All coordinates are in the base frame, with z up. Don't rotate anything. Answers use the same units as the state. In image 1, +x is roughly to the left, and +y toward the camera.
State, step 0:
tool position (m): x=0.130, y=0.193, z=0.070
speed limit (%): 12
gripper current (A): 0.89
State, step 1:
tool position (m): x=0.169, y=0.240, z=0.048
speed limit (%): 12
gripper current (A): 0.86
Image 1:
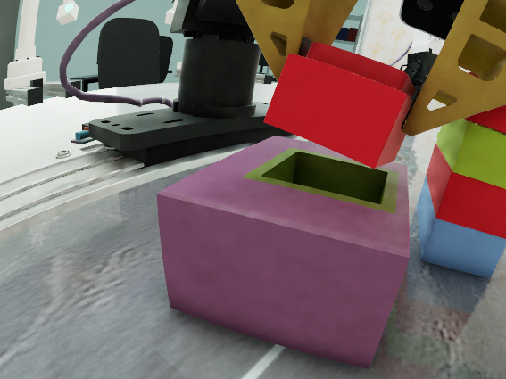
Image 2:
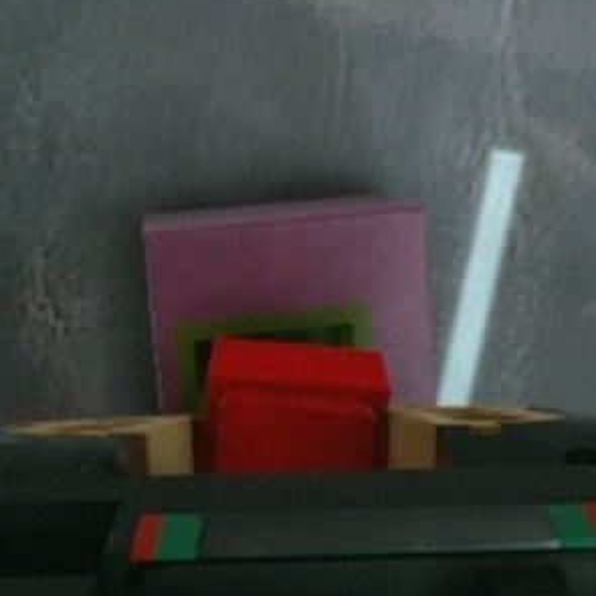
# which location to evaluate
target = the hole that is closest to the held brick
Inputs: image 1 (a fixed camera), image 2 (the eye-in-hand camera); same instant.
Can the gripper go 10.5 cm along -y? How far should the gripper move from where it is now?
x=0.000, y=-0.105, z=0.000

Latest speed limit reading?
12%

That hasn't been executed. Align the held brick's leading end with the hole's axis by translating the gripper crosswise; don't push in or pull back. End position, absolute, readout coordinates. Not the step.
x=0.168, y=0.240, z=0.048

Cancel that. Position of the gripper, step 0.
x=0.130, y=0.193, z=0.070

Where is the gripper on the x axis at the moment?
0.169 m
